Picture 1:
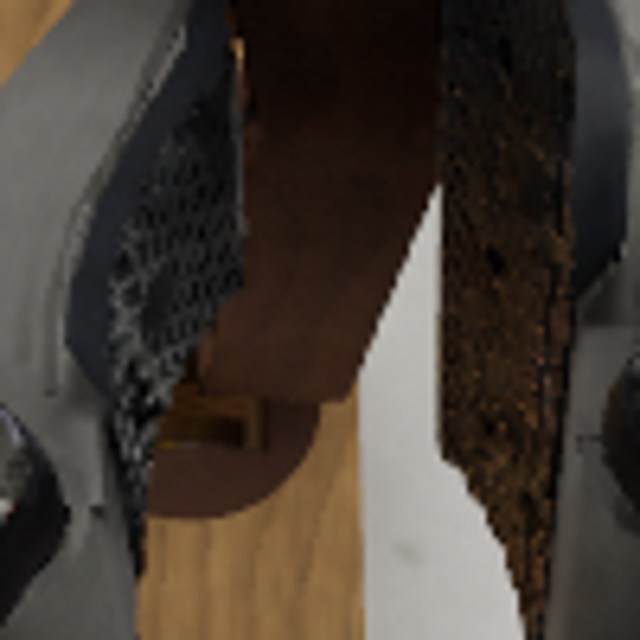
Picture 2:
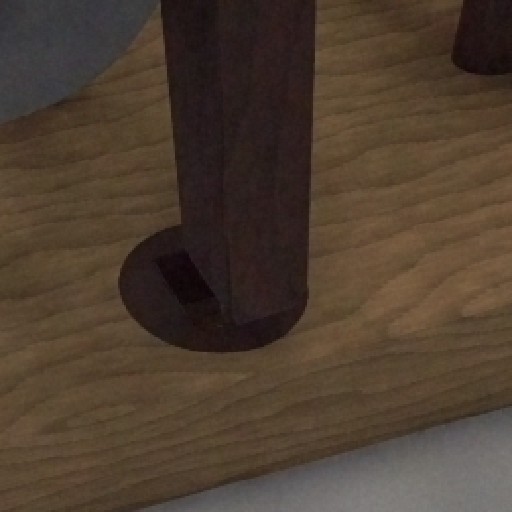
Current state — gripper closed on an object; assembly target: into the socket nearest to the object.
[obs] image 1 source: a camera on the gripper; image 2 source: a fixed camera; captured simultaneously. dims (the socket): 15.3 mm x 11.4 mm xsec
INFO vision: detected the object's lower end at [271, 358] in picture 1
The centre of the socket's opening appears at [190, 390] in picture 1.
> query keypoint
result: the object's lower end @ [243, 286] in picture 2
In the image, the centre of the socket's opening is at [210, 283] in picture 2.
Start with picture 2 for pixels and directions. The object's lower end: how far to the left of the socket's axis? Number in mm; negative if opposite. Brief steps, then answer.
Bottom at [243, 286], socket at [210, 283]
Gap along the axis ≈ 6.8 mm
Pushed straight in, it lands at [241, 317]
Its miss has a component of 32.6 px right
Scale that way ≈ 6.99 px/mm
Offset = 32.6 / 6.99 = 4.7 mm
=> -4.7

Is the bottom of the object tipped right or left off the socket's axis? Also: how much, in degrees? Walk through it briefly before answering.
Bottom at [243, 286]
30 mm back along its center line: [237, 126]
If it were straight, that would be at [252, 121]
The difference has a component of 14.7 px left
At about 8.68 px/mm, that's 14.7 / 8.68 = 1.7 mm
Its upper end leans asin(1.7 / 30) = 3° that way, so its bottom points right
=> Right, 3°

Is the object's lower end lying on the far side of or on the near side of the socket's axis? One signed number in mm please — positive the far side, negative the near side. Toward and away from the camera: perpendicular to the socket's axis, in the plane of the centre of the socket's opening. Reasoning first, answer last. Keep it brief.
Picture 2: bottom at [243, 286], socket at [210, 283]
Picture 1: bottom at [271, 358], socket at [190, 390]
Let g be the gap along the axis, d the offset away from picture 2's camera, and s the offset to the right in picture 2
s ≈ 4.7 mm
In picture 2 it looks -0.2 mm out along the axis: 0.68 g + 0.73 d - 0.02 s = -0.2
In picture 1 it looks 7.8 mm across the axis (right is positive): -0.93 d + 0.37 s = 7.8
Solving: g = 6.8 mm, d = -6.5 mm
=> -6.5

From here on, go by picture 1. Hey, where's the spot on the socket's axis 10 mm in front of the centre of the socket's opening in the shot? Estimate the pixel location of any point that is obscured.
[195, 354]

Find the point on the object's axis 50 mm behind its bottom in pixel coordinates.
[325, 165]

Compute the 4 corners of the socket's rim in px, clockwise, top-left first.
[117, 333], [266, 339], [264, 447], [110, 442]

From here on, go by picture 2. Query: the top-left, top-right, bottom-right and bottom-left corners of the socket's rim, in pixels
[153, 259], [223, 240], [272, 308], [196, 329]

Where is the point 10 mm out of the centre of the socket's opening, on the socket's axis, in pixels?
[211, 237]

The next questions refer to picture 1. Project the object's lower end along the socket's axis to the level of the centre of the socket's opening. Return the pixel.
[265, 382]

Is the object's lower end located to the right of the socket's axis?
Yes

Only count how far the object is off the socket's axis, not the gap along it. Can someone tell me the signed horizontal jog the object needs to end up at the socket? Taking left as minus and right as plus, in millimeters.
-7.7 mm
